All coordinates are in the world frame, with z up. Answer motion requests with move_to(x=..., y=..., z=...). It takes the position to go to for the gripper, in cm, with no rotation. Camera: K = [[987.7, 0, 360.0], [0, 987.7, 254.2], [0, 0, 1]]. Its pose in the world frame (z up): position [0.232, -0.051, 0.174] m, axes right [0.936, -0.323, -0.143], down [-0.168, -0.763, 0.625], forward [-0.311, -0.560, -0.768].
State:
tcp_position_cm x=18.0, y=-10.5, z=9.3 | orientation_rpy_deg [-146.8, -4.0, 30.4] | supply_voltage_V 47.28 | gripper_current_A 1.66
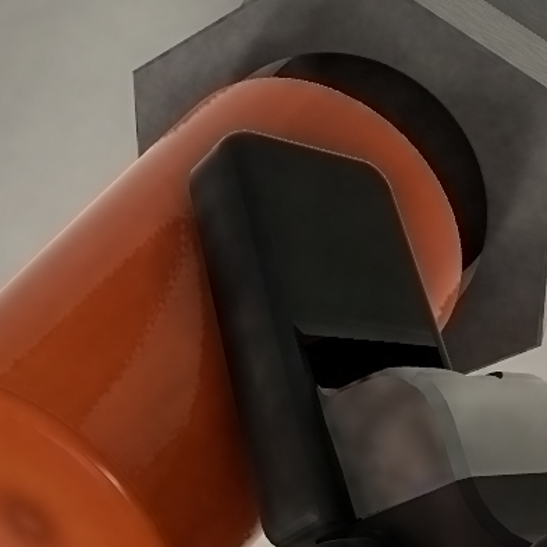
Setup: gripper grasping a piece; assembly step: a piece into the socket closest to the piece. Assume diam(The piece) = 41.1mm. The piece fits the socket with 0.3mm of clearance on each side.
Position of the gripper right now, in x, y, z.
x=18.0, y=-10.5, z=9.3
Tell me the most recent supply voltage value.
47.28 V
